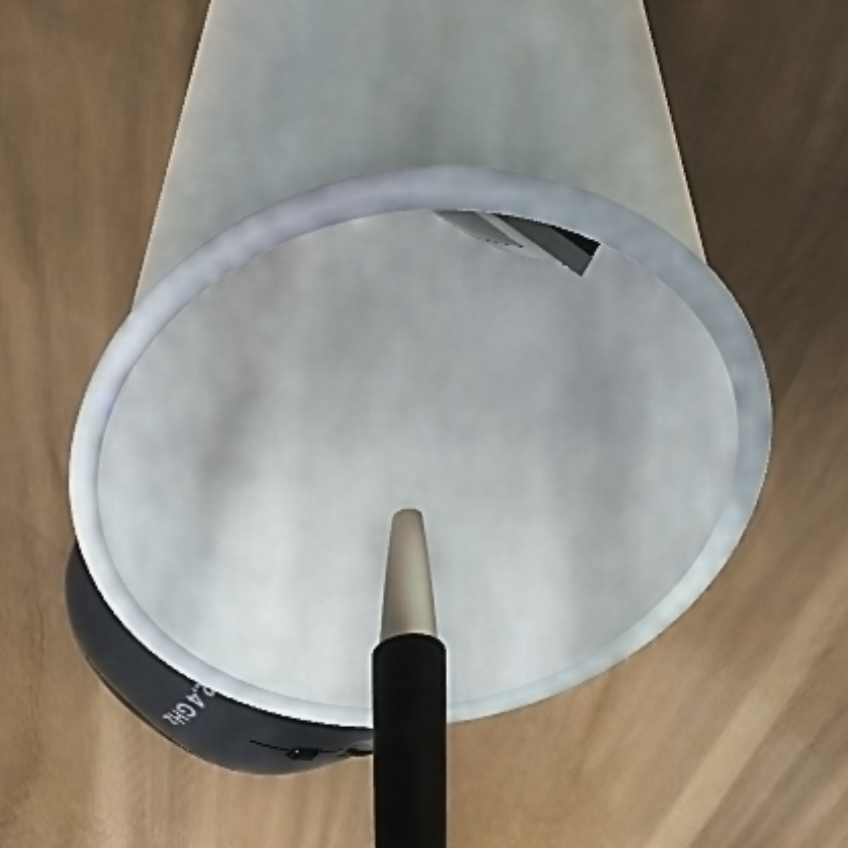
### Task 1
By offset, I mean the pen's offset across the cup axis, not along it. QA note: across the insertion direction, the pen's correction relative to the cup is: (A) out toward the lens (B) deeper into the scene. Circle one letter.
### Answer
B

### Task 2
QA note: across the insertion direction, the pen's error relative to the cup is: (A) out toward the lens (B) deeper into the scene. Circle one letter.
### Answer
A

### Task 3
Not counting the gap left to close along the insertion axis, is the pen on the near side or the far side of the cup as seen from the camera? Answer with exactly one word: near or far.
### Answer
near

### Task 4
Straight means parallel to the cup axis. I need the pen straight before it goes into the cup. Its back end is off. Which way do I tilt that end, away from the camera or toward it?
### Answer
Toward the camera.

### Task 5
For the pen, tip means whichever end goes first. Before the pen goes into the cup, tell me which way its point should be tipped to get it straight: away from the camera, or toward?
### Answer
Away

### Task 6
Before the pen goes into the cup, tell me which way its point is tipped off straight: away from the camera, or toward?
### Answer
Toward
